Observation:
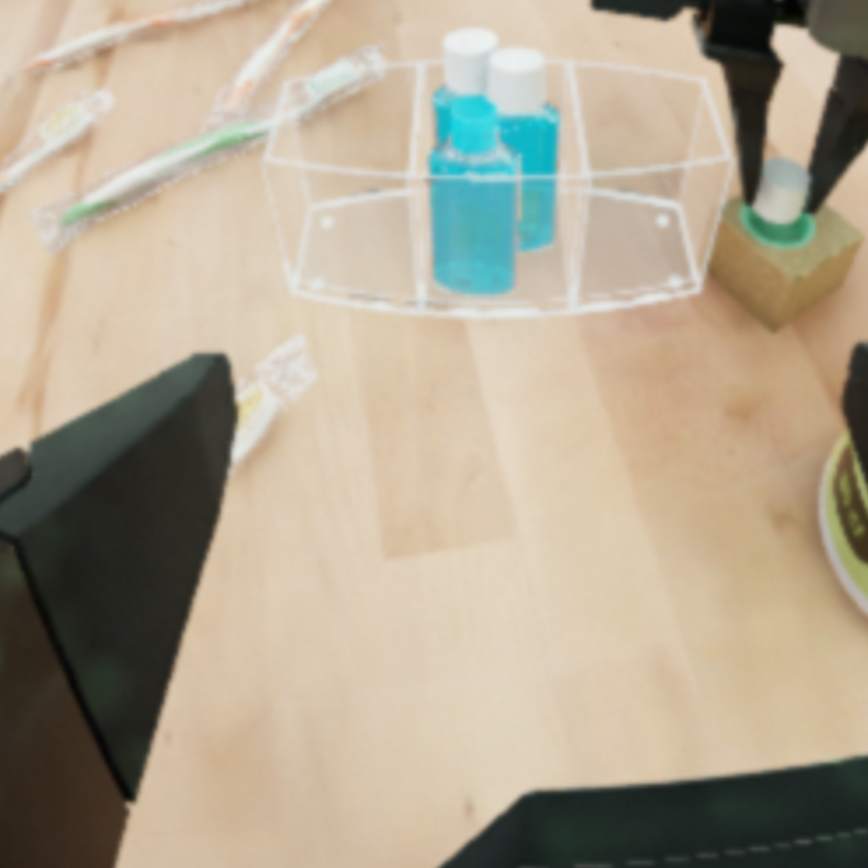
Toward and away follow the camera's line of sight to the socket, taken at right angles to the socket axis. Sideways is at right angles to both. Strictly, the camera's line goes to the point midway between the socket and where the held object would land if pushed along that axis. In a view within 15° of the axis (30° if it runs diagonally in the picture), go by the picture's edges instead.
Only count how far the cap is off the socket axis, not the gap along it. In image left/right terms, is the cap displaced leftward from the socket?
Yes
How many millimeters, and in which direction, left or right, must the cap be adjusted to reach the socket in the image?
3.2 mm, right
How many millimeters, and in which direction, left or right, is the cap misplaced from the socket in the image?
3.2 mm, left
